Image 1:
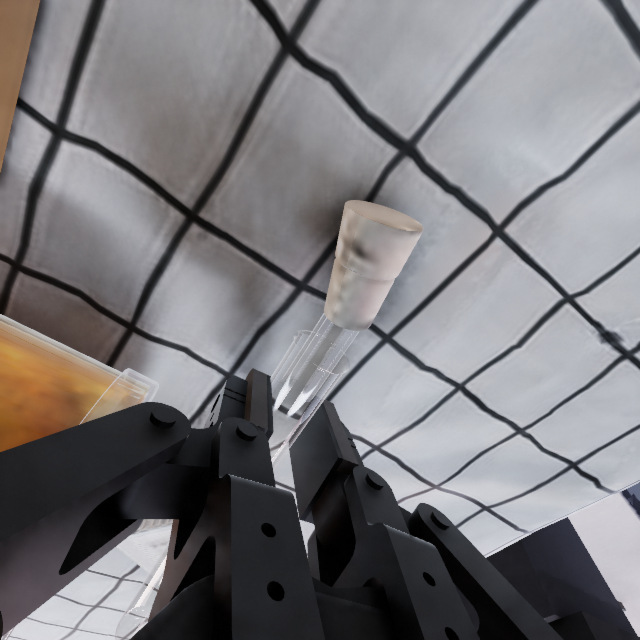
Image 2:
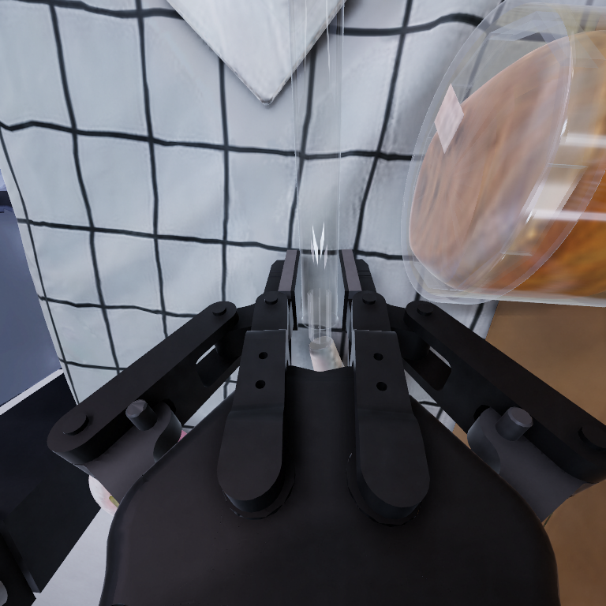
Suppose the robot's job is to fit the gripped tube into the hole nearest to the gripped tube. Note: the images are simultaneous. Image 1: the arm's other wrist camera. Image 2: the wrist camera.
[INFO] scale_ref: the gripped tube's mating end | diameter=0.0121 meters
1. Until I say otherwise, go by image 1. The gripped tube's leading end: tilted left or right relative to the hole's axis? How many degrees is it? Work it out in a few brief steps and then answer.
Leading end at [343, 320]
50 mm back along its center line: [269, 429]
If it were straight, that would be at [303, 429]
The difference has a component of 30.7 px left
At about 2.71 px/mm, that's 30.7 / 2.71 = 11.3 mm
Its rear end leans asin(11.3 / 50) = 13° that way, so its leading end points right
Answer: Right, 13°

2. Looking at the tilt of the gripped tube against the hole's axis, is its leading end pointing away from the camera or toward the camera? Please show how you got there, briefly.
Leading end at [343, 320]
50 mm back along its center line: [269, 429]
If it were straight, that would be at [303, 429]
The difference has a component of 16.4 px toward the camera
At about 2.1 px/mm, that's 16.4 / 2.1 = 7.8 mm
Its rear end leans asin(7.8 / 50) = 9° that way, so its leading end points away from the camera
Answer: Away

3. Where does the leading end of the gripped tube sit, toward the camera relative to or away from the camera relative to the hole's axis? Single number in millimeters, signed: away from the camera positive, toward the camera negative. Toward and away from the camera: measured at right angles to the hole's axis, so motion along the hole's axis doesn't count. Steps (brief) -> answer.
Image 1: leading end at [343, 320], hole at [347, 317]
Image 2: leading end at [320, 337], hole at [320, 342]
Let g be the gap along the axis, d the offset away from image 1's camera, and s the offset to the right in image 1
s ≈ -0.8 mm
In image 1 it looks 1.3 mm out along the axis: 0.88 g - 0.47 d = 1.3
In image 2 it looks 2.8 mm out along the axis: 0.87 g + 0.49 d - 0.04 s = 2.8
Solving: g = 2.3 mm, d = 1.6 mm
Answer: 1.6

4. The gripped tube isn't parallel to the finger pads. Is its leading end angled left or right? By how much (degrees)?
Left, 1°
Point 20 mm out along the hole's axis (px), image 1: [328, 367]
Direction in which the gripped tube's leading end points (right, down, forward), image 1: [0.50, -0.79, -0.36]
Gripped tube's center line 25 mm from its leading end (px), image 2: [319, 299]
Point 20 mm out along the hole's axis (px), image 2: [310, 312]
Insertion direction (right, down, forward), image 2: [0.29, 0.89, 0.35]
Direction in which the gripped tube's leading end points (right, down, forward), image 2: [0.04, 0.88, 0.46]
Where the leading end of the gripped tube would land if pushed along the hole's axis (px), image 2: [321, 341]
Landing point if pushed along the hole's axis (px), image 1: [345, 313]
